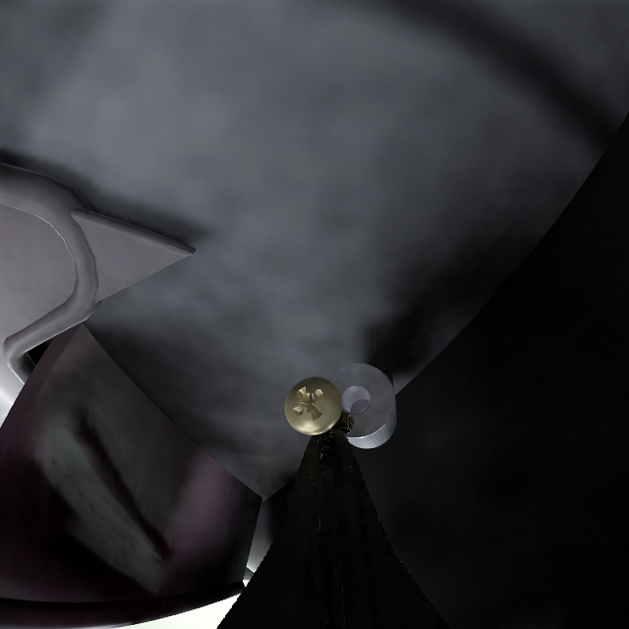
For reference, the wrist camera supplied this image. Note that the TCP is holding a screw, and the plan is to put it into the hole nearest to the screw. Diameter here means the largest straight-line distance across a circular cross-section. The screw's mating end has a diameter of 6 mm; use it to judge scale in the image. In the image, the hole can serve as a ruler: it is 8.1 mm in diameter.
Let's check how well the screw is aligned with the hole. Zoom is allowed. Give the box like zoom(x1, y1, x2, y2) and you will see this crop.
zoom(290, 380, 420, 510)
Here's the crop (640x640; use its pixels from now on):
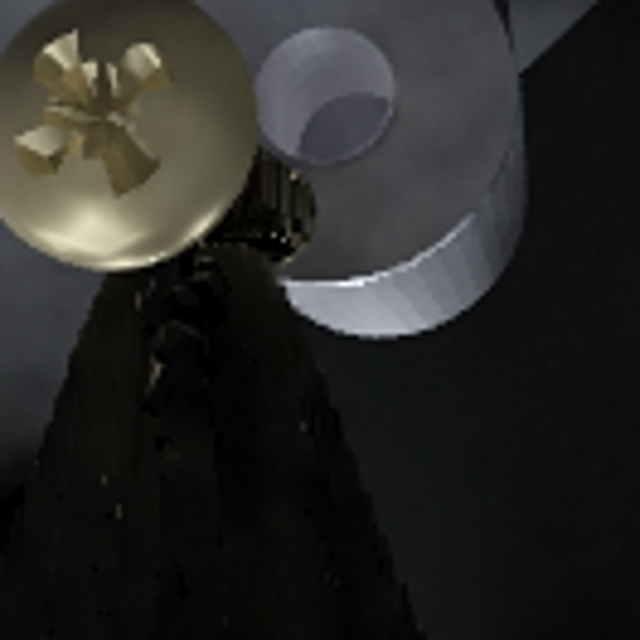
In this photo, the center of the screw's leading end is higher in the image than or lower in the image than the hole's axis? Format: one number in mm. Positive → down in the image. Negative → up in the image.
7.2
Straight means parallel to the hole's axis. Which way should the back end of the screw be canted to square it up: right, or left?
It should be canted right.
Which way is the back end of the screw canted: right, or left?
It's canted left.
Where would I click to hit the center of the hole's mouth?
(324, 94)
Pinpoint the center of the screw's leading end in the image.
(264, 215)
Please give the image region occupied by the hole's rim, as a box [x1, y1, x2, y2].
[254, 27, 394, 163]
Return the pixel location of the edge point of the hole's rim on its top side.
(321, 27)
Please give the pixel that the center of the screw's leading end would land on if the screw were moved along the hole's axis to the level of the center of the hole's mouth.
(270, 221)
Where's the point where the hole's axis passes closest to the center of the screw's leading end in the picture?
(319, 85)
